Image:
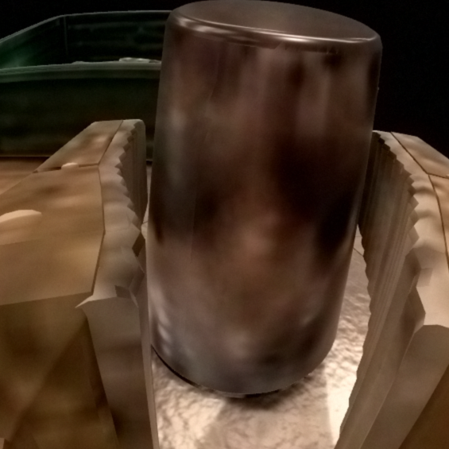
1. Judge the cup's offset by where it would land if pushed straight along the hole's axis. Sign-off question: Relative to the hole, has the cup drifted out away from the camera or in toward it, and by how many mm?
In toward the camera, 4.3 mm

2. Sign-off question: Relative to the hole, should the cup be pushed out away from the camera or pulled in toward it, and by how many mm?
Out away from the camera, 4.3 mm
